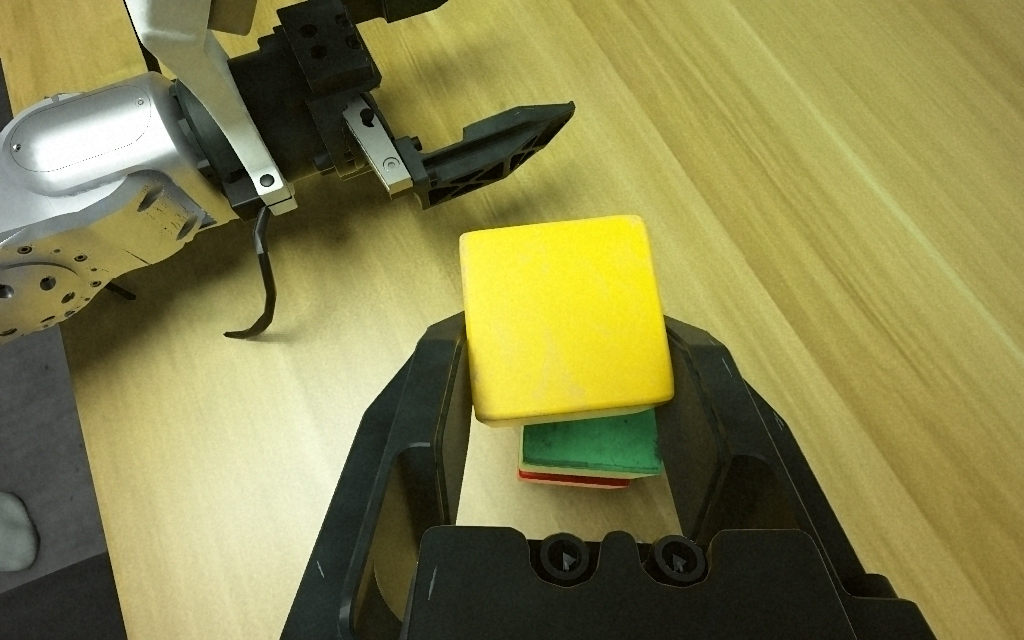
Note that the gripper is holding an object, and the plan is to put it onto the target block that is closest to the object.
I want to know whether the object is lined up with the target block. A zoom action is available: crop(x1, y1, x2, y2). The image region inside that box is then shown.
crop(360, 120, 740, 500)
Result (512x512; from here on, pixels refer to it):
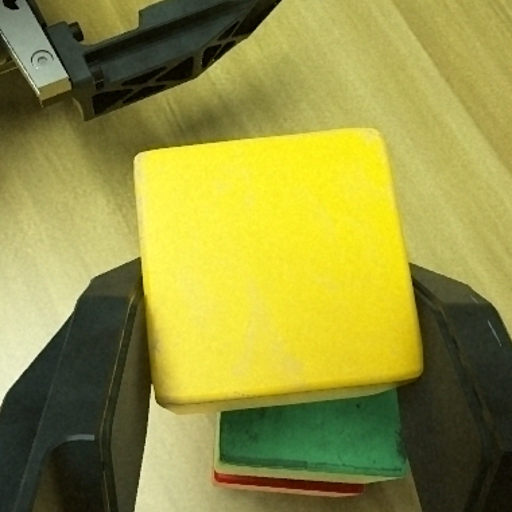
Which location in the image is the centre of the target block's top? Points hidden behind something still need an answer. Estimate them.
[315, 375]
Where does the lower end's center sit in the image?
[262, 307]
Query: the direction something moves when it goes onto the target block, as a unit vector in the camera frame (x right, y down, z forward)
[-0.01, 0.33, 0.95]
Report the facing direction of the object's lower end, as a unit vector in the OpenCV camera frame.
[0.04, 0.24, 0.97]
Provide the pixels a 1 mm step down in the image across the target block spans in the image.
4.6
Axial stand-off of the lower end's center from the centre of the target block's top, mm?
Can't tell exactly from nearly end-on: probably 6 to 22 mm. A look from the side would help.
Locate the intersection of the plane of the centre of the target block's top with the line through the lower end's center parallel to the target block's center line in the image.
[257, 322]
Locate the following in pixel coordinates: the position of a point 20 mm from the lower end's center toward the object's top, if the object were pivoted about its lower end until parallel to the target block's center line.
[272, 276]
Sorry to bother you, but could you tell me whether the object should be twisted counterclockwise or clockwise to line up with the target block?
Clockwise
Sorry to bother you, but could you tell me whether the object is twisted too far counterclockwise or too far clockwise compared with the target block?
Counterclockwise
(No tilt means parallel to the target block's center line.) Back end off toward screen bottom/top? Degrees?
Toward screen bottom, 5.3°
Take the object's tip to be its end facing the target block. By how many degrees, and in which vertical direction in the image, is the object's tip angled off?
5.3° up
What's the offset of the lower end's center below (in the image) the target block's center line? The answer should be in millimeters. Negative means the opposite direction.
-11.8
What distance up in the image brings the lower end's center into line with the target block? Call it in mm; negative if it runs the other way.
-11.8
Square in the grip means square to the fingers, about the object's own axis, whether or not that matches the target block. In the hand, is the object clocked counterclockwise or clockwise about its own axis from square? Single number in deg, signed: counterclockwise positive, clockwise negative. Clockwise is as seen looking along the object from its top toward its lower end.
7.5
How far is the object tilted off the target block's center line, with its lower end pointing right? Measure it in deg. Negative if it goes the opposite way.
2.6
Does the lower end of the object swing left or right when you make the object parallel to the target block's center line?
Left
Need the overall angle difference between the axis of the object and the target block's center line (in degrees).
5.9
